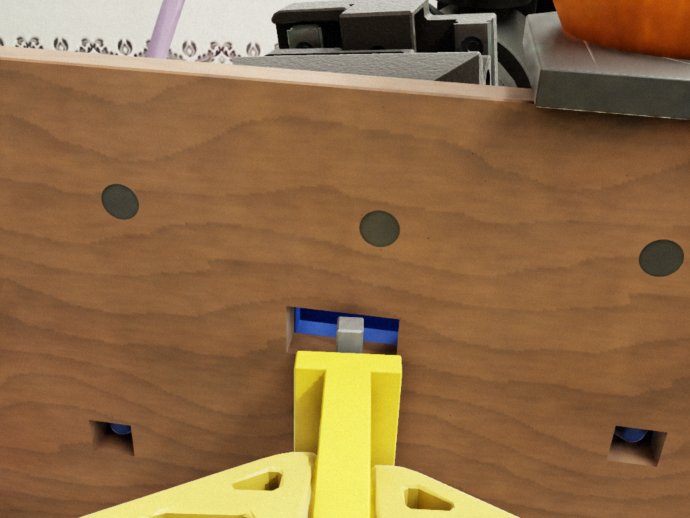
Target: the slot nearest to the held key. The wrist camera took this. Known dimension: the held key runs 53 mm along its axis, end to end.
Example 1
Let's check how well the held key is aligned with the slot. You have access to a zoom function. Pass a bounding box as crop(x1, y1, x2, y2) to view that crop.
crop(160, 208, 470, 518)
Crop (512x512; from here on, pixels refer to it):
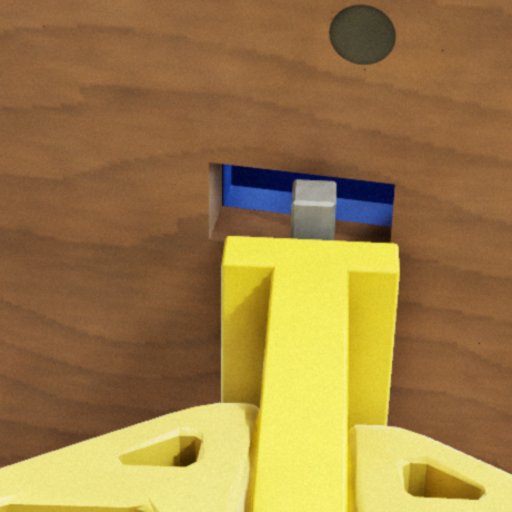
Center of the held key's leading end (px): [311, 249]
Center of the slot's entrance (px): [299, 212]
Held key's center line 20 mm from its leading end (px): [305, 394]
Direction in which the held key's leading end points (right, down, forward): [0.03, -0.49, 0.87]
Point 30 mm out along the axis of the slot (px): [237, 432]
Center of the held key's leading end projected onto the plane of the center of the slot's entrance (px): [317, 227]

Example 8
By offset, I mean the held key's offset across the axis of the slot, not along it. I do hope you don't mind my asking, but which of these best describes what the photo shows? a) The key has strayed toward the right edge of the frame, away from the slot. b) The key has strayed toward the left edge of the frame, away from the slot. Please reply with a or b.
a

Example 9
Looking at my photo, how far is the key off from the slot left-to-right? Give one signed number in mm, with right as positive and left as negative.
+2.0 mm

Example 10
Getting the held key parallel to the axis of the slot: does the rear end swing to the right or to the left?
Left

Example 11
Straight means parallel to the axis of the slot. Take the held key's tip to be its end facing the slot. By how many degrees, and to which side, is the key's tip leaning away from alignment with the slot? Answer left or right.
7.0 degrees, left

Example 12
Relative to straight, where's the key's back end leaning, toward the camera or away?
It's leaning toward the camera.

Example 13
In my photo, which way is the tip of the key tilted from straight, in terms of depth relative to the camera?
Away from the camera

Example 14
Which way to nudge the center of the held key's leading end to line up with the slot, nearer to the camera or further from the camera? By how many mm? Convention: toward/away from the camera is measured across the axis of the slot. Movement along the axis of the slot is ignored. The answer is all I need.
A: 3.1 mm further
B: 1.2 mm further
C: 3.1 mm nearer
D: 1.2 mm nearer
D

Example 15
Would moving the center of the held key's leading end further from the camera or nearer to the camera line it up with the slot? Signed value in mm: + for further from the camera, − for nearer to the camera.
-1.2
